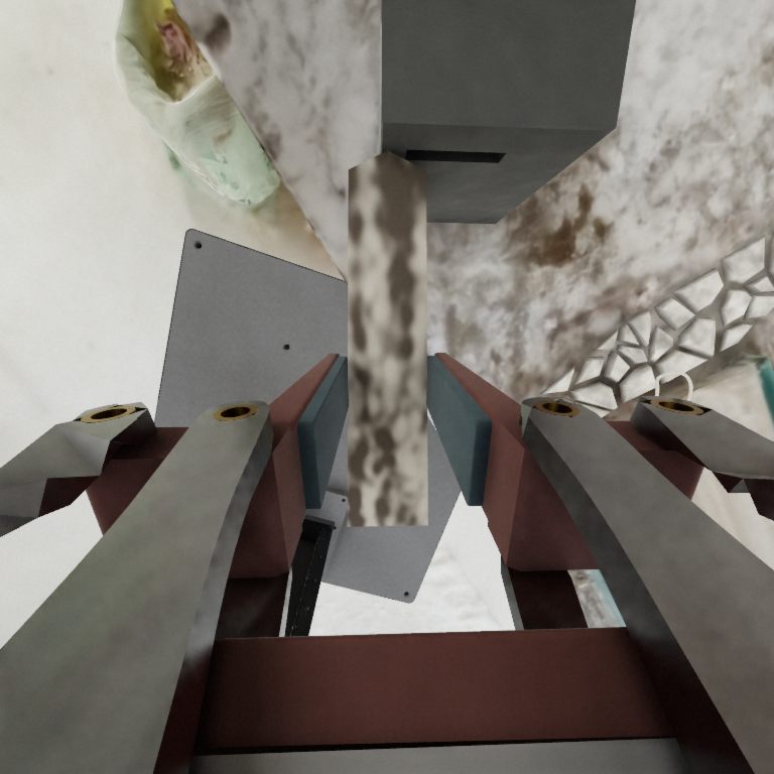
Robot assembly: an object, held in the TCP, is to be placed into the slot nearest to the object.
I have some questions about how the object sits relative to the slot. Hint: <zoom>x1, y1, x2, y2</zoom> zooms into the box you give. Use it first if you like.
<zoom>270, 70, 640, 440</zoom>
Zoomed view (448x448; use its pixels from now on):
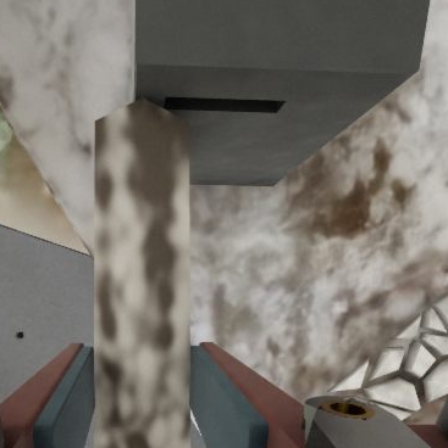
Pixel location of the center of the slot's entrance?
(223, 105)
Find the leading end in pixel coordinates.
(141, 98)
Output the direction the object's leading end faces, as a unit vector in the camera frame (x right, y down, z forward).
[0.00, -0.95, -0.30]
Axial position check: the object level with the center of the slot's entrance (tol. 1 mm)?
yes
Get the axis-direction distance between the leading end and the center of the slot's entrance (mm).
0.2
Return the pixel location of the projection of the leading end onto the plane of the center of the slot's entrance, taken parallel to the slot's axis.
(141, 98)
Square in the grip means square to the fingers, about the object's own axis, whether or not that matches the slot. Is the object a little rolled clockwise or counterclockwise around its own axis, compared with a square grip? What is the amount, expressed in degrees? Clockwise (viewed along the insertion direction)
0°
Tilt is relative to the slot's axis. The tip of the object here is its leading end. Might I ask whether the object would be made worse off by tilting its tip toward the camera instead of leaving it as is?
Yes
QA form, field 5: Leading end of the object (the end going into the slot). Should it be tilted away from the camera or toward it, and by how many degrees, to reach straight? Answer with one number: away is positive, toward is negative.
5°
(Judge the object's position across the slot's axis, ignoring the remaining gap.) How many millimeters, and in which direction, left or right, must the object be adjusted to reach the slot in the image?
20.7 mm, right
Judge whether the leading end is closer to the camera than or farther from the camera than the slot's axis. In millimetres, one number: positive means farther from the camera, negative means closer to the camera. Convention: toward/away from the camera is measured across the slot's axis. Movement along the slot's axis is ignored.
-4.8
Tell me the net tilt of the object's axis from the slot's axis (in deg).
5
